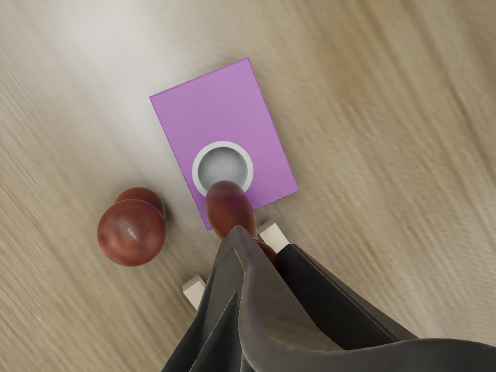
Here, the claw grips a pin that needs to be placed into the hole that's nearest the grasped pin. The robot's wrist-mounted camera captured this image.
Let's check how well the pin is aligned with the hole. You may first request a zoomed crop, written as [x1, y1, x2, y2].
[130, 110, 290, 270]
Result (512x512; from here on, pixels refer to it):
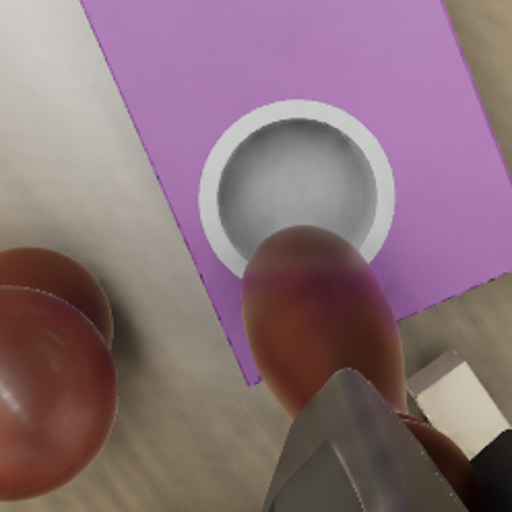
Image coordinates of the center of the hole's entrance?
[298, 198]
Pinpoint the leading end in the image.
[301, 279]
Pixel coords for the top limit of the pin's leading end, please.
[302, 222]
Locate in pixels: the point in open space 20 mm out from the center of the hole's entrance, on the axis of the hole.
[316, 216]
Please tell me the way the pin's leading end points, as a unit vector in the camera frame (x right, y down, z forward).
[-0.19, -0.33, 0.92]
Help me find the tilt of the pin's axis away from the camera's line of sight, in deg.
22.5 deg
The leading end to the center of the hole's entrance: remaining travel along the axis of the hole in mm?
Unclear from nearly end-on: probably 0 to 15 mm. A look from the side would settle it.
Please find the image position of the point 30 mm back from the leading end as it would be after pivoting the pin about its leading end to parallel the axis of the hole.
[331, 320]
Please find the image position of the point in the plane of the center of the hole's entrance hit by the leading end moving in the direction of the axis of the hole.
[297, 274]
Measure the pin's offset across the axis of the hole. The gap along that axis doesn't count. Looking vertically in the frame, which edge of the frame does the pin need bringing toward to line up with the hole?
The top edge
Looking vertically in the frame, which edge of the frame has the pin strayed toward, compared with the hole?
The bottom edge
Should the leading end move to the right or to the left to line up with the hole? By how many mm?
Right, 0.1 mm
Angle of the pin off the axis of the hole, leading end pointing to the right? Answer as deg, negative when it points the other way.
-1.2
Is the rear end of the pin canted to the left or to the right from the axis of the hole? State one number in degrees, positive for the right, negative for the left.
1.2
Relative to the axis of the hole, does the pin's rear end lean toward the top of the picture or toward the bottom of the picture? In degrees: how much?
Down, 11.4 deg
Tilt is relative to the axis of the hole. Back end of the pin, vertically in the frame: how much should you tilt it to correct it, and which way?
11.4°, up
